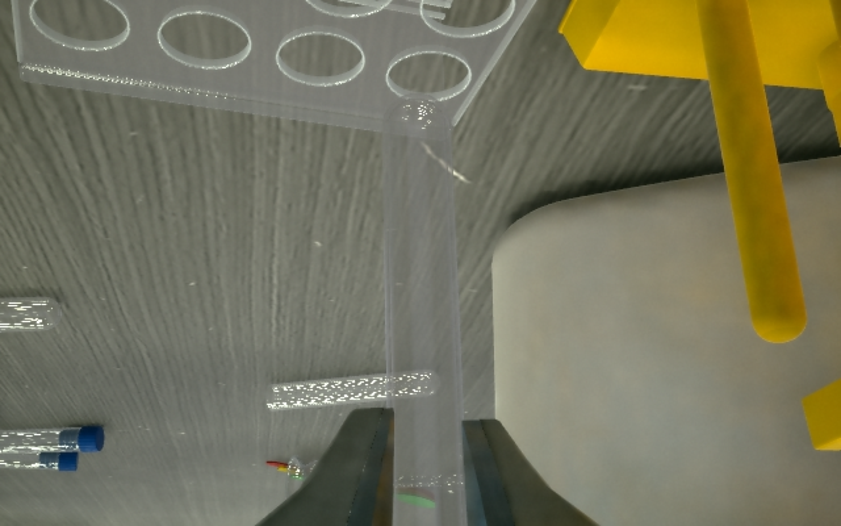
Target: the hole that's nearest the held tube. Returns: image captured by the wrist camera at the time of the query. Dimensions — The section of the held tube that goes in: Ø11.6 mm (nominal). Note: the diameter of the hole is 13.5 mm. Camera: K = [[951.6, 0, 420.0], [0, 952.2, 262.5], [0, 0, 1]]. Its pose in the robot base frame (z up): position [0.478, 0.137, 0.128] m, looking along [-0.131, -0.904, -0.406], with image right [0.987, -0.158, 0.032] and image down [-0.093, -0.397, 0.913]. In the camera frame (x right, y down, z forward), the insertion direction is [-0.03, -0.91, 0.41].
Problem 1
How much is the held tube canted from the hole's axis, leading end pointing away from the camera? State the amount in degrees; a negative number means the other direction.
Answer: -10
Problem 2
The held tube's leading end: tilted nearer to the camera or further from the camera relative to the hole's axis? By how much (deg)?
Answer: nearer, 10°
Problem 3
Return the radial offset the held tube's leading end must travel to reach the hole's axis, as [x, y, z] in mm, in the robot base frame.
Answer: [2.3, -0.3, 0.0]
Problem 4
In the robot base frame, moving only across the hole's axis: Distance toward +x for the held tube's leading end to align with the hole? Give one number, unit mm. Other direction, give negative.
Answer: +2.3
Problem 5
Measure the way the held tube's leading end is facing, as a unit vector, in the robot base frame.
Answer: [0.03, 0.18, -0.98]
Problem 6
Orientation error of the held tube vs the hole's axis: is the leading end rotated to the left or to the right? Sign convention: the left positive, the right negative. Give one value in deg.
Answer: 0
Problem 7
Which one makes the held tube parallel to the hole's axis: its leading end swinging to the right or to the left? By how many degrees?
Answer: 0°
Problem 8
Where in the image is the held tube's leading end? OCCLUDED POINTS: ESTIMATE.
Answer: (415,95)
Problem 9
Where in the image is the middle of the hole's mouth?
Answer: (428,78)
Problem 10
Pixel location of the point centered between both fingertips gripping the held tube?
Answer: (425,407)
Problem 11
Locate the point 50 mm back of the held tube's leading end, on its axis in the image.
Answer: (424,394)
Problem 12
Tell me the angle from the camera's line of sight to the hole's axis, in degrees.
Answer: 55°
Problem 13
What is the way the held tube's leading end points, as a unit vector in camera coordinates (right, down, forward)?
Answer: [-0.03, -0.97, 0.24]
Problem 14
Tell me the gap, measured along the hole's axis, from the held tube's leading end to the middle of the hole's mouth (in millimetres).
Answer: 3.4 mm
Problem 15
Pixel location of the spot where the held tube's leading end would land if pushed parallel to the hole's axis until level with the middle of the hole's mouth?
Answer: (415,79)
